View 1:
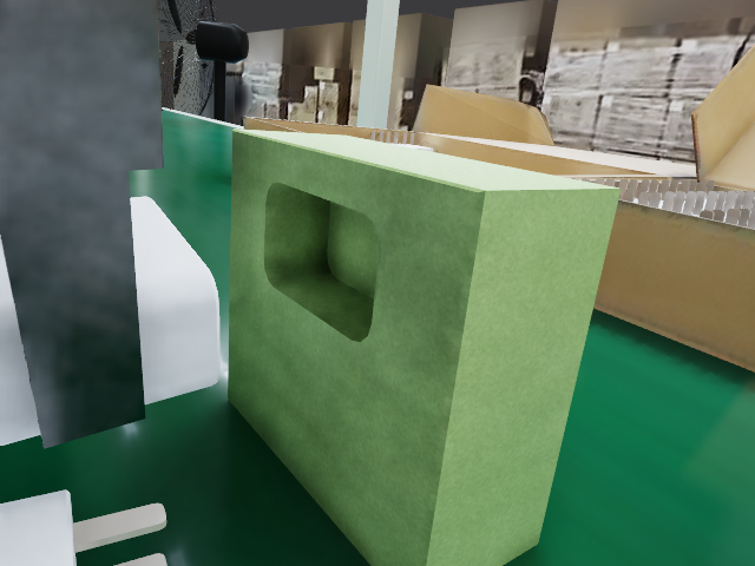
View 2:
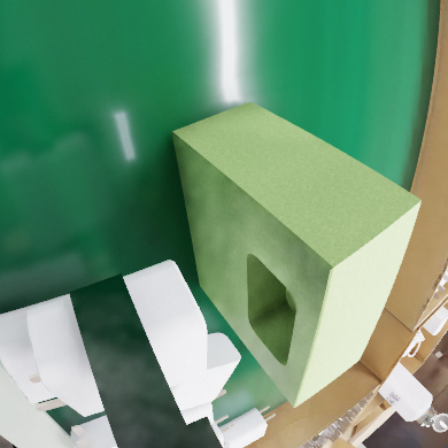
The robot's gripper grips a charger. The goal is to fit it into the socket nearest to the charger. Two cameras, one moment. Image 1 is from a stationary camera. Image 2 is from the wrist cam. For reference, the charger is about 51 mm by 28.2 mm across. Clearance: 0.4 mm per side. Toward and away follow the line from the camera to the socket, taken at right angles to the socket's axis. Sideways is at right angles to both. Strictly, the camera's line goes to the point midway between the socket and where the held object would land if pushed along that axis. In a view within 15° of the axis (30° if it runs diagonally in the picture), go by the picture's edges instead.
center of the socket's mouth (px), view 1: (312, 255)
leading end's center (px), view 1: (180, 283)
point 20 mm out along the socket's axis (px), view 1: (233, 262)
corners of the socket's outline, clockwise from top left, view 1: (266, 177), (382, 220), (368, 351), (262, 279)
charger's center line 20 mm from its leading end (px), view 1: (85, 300)
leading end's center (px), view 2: (191, 321)
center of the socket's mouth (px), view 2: (268, 314)
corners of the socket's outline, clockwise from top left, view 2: (246, 246), (298, 299), (285, 370), (248, 324)
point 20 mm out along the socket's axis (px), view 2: (223, 340)
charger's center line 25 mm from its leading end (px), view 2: (123, 347)
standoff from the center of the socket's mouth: 28.0 mm
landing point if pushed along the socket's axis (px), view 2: (257, 285)
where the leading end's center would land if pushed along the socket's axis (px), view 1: (289, 271)
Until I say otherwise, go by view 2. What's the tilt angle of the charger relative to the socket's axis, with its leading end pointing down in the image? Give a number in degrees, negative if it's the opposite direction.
4.7
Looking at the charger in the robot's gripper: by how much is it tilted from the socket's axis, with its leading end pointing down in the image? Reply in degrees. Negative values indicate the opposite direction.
4.7
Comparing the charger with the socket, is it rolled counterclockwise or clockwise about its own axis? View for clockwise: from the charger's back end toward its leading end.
clockwise
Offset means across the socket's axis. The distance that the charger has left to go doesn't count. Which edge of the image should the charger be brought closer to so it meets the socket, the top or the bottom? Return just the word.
bottom
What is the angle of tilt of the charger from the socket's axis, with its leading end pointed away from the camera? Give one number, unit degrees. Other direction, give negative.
-1.2
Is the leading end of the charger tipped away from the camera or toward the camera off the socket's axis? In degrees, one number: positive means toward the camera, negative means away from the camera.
1.2
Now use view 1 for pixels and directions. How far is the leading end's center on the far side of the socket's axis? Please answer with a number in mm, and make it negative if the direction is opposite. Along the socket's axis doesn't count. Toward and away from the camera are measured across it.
12.6
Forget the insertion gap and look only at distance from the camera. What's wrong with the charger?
Too far from the camera.
